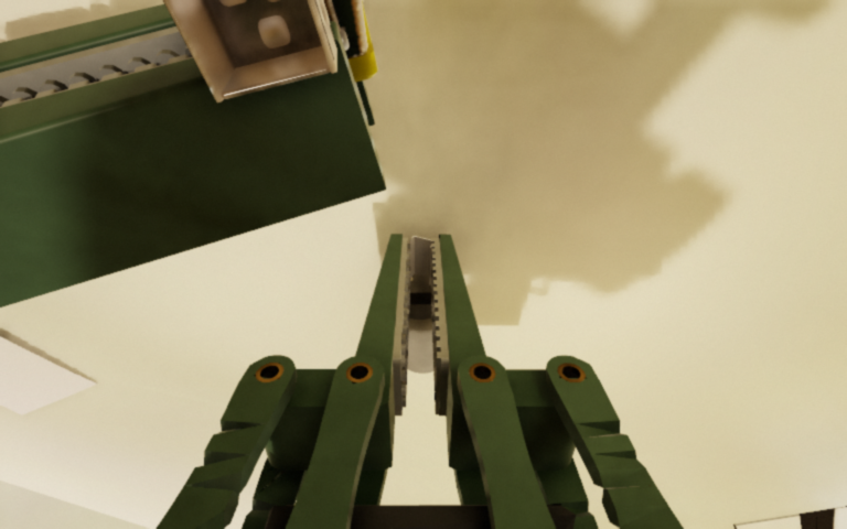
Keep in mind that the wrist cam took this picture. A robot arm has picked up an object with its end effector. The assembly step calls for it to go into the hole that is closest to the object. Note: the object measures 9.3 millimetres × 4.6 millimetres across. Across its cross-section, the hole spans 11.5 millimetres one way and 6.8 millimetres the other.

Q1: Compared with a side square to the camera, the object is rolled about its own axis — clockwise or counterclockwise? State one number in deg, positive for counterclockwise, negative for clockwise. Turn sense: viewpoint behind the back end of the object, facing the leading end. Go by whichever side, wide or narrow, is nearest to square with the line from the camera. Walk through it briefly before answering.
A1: Across its leading end, its midline runs from (411, 276) to (431, 281)
Square to the camera, that would run from (410, 278) to (432, 279)
So it's rolled about 23° clockwise
Final answer: -23

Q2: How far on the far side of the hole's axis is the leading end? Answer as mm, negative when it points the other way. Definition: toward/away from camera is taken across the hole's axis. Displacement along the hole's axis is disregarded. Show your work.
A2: Leading end at (421, 278), hole at (420, 298)
Gap along the axis ≈ 3.3 mm
Pushed straight in, it lands at (421, 284)
Its miss has a component of 13.8 px away from the camera
Scale that way ≈ 1.68 px/mm
Offset = 13.8 / 1.68 = 8.2 mm
Final answer: 8.2

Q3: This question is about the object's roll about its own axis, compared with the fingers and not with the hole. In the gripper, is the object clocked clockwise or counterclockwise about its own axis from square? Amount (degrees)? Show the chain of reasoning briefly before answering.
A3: Across its leading end, its midline runs from (411, 276) to (431, 281)
Square in the fingers, that would run from (410, 278) to (432, 278)
So it's rolled about 23° clockwise
Final answer: clockwise, 23°

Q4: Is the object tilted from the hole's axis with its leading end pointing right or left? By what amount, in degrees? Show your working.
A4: Leading end at (421, 278)
10 mm back along its center line: (421, 260)
If it were straight, that would be at (420, 260)
The difference has a component of 0.9 px right
At about 2.47 px/mm, that's 0.9 / 2.47 = 0.4 mm
Its back end leans asin(0.4 / 10) = 2° that way, so its leading end points left
Final answer: left, 2°

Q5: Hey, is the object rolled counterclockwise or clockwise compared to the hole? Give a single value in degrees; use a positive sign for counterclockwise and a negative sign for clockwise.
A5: -23
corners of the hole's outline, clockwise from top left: (407, 292), (434, 292), (435, 304), (406, 304)
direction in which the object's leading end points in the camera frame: [-0.01, 0.77, 0.63]
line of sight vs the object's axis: 49°
